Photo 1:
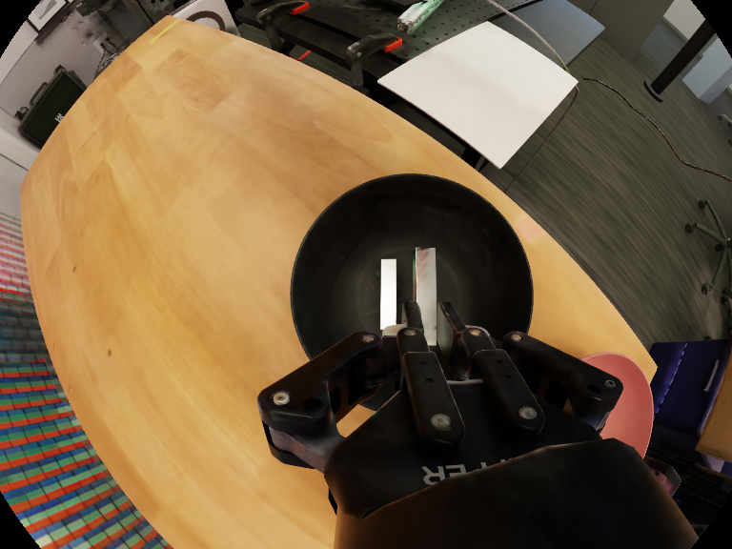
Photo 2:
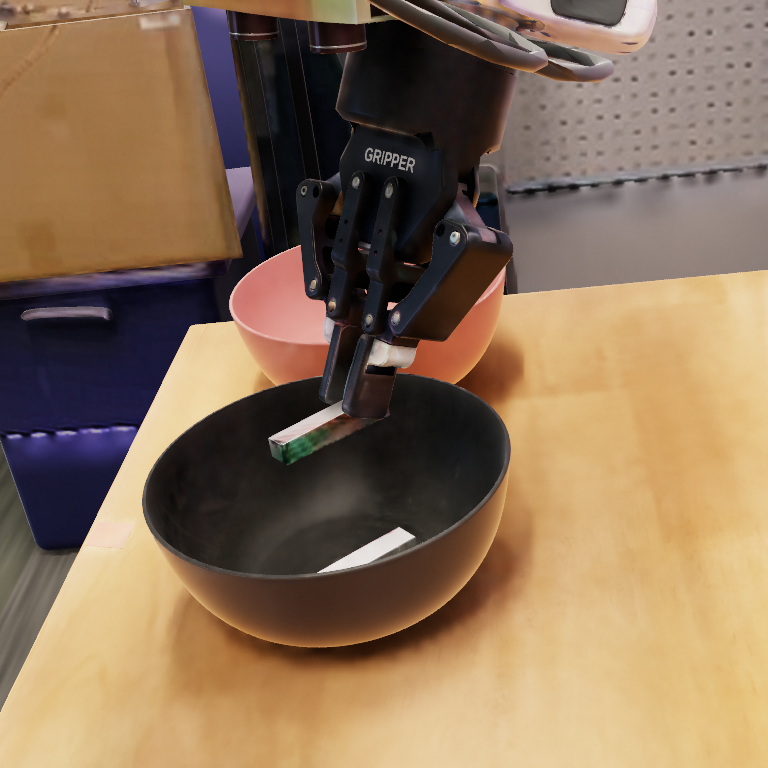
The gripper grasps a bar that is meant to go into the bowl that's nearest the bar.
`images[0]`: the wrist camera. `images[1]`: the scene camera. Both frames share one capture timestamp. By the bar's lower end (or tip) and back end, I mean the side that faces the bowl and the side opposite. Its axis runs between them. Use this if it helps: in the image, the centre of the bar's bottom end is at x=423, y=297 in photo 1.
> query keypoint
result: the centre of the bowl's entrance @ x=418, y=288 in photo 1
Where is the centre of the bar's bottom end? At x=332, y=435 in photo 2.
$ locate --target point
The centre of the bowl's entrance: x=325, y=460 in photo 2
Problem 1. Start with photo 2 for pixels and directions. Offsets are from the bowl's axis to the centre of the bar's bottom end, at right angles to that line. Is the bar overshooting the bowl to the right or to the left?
right
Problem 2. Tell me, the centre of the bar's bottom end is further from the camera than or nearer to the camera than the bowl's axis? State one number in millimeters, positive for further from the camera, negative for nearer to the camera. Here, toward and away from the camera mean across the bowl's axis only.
5
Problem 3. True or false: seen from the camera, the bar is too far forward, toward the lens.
False
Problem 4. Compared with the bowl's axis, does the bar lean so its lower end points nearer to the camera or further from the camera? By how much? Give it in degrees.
Nearer, 2.1 degrees
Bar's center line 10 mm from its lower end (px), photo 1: x=426, y=295
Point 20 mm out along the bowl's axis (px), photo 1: x=422, y=283
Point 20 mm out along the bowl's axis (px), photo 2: x=318, y=423
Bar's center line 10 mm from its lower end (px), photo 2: x=328, y=416
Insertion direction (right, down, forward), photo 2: [0.14, 0.87, 0.48]
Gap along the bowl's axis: 9 mm
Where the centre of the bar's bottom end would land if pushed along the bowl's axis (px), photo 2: x=335, y=453
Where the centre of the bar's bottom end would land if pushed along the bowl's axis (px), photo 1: x=420, y=299
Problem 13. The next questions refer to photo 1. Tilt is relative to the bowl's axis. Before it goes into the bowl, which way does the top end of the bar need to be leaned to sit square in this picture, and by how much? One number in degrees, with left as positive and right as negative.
1.9°
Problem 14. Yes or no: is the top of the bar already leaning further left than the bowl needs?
no
